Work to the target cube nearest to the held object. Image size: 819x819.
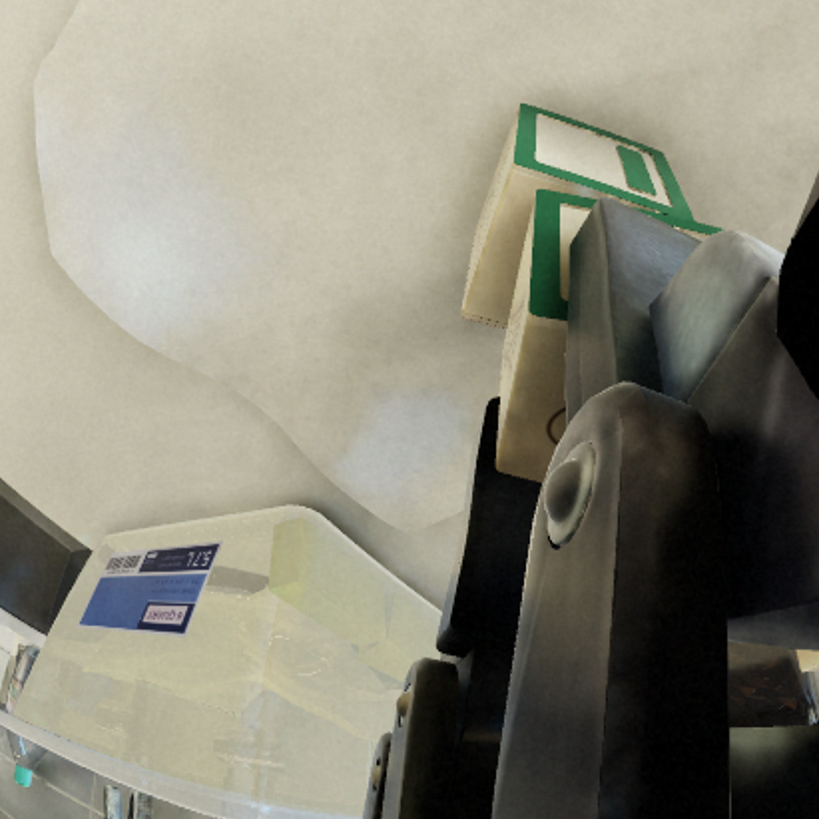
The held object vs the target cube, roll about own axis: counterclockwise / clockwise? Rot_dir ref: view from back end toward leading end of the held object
Counterclockwise
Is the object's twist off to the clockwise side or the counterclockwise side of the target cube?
counterclockwise
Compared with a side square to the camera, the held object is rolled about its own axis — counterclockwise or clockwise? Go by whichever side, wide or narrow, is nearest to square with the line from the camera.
Clockwise
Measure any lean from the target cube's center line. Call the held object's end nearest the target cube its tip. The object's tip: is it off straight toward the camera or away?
Away, by 1.9°.
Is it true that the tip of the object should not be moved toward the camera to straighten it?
No
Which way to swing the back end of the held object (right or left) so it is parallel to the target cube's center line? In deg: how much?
Right, 1.2°
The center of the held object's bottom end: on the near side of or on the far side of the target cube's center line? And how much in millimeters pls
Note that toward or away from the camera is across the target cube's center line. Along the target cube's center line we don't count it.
Far side, 2.4 mm
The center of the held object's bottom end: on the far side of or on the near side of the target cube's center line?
Far side
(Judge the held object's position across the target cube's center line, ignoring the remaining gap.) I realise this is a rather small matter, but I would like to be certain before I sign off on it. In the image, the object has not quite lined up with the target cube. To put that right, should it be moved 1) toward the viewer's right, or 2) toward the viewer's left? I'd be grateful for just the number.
2
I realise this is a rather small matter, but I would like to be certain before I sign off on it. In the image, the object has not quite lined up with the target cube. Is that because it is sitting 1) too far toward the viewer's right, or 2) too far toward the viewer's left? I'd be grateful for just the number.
1
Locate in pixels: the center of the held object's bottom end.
(610, 289)
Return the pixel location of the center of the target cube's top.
(572, 271)
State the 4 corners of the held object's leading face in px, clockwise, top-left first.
(536, 187), (730, 230), (667, 370), (503, 345)
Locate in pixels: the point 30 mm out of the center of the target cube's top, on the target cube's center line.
(586, 414)
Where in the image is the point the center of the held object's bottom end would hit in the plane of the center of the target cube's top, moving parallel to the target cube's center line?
(608, 279)
